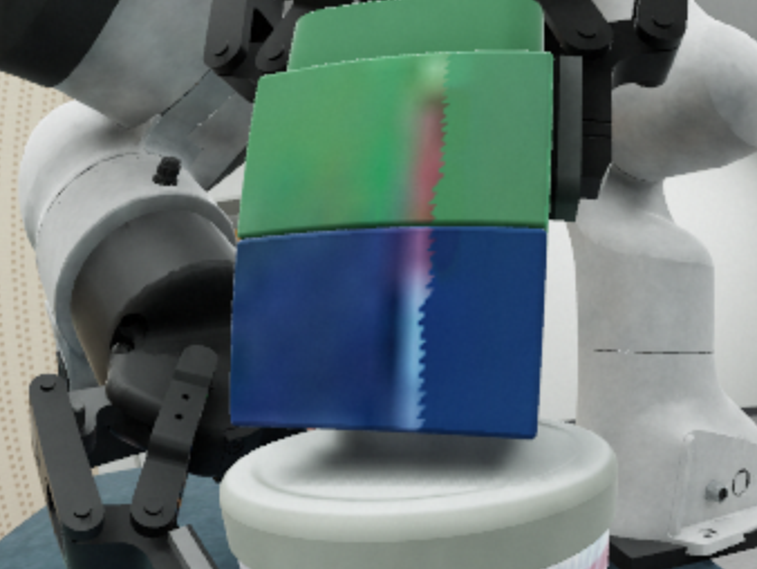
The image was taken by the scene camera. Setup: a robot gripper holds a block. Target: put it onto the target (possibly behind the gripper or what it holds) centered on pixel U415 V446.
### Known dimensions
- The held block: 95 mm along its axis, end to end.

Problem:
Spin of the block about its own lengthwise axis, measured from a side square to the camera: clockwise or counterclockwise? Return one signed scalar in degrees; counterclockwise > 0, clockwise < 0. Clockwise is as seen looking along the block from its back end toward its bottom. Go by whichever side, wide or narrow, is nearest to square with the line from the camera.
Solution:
-14
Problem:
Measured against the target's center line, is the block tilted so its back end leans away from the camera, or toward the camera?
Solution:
Away
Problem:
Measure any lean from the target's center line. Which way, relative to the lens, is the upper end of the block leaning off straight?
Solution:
Away from the lens
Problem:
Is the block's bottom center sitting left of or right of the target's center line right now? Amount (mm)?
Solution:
Left, 1.1 mm
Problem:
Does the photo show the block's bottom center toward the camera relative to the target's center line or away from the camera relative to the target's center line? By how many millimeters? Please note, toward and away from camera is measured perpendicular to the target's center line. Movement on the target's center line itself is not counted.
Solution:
Unclear from this view: probably between 5.0 mm toward and 5.0 mm away. I'd look again from closer, or from another side.
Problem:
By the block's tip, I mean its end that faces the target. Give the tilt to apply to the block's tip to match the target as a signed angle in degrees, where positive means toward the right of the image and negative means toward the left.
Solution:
+6°
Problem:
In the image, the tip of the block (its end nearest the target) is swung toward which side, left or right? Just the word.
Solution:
left
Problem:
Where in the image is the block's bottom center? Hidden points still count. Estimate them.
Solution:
[408, 418]
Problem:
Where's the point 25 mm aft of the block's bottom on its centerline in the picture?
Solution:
[412, 313]
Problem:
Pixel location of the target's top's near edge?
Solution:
[422, 515]
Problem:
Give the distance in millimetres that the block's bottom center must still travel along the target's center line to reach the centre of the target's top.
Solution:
6.8 mm
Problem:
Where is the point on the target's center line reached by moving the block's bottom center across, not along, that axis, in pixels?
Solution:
[413, 418]
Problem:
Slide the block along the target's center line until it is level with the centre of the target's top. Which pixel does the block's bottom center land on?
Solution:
[410, 446]
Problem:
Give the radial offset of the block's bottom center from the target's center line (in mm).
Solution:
1.4 mm
